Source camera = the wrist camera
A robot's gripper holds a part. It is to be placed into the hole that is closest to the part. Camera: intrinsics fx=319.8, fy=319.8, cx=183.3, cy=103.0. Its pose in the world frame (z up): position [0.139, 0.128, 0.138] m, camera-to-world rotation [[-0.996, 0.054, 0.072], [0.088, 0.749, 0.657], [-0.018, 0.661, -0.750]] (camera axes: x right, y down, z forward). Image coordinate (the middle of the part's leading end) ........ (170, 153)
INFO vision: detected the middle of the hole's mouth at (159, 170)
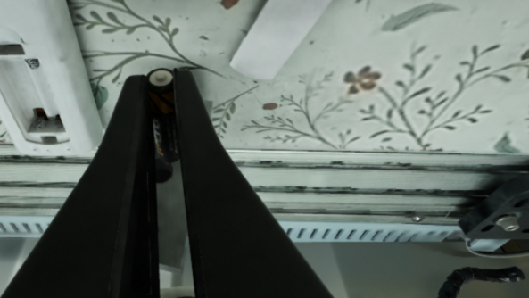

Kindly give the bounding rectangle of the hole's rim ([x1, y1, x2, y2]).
[146, 158, 173, 183]
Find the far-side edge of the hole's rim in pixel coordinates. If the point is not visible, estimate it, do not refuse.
(157, 158)
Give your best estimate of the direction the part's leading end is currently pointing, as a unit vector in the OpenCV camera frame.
[0.04, 0.67, 0.74]
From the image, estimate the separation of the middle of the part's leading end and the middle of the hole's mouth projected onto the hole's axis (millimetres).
9
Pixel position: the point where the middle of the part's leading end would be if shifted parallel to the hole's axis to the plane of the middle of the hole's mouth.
(171, 162)
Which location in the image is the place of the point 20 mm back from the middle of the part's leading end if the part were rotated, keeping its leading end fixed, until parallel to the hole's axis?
(166, 130)
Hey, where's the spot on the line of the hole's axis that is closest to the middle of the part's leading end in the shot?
(157, 161)
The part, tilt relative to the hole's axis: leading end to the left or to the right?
Left
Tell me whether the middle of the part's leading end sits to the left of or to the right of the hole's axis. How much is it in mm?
6 mm right
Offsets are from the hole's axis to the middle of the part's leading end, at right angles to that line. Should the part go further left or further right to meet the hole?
left
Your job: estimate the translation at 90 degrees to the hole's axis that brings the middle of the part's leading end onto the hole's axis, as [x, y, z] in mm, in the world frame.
[5.2, 0.7, 3.6]
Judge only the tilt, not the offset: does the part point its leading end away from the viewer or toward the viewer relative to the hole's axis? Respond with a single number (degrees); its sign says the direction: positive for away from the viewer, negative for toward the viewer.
-8
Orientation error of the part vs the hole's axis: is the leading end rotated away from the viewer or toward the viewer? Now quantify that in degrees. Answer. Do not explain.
8° toward
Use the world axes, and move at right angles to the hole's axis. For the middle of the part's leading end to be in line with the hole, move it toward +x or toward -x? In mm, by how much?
5 mm +x
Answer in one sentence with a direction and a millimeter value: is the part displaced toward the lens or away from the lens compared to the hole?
It is displaced 2 mm away from the lens.
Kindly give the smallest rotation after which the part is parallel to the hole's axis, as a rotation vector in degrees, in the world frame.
[-9, 0, 0]
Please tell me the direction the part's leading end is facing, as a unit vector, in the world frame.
[0.05, 0.99, -0.11]
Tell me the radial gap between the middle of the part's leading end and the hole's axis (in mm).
6
